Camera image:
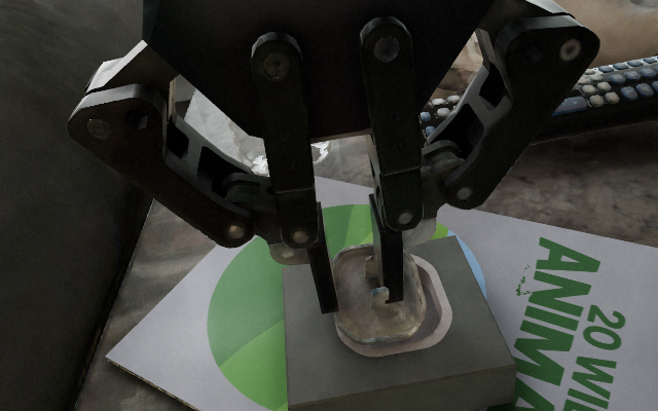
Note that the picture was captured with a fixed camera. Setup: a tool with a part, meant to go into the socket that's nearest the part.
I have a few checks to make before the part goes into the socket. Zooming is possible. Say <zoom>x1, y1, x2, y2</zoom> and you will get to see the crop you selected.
<zoom>260, 160, 510, 410</zoom>
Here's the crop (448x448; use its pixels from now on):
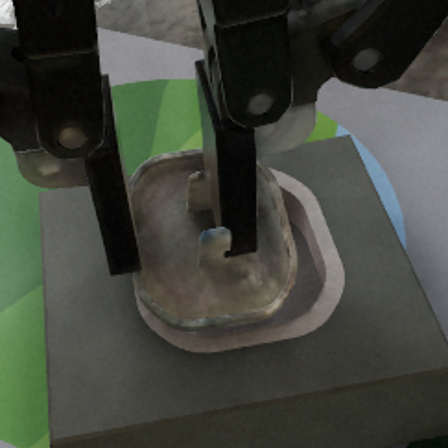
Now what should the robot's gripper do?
Tilt the part's upper end 5° left and 20° away from the camera, pivoting on its leading end. Move the part 4.5 mm right and 1.9 mm away from the camera. Then guide it straight in.
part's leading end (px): [207, 237]
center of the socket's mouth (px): [230, 250]
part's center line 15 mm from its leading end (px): [209, 206]
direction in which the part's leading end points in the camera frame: [0.05, 0.55, 0.83]
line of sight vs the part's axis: 24°
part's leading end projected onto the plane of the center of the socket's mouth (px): [210, 259]
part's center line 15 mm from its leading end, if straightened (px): [200, 186]
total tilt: 20°
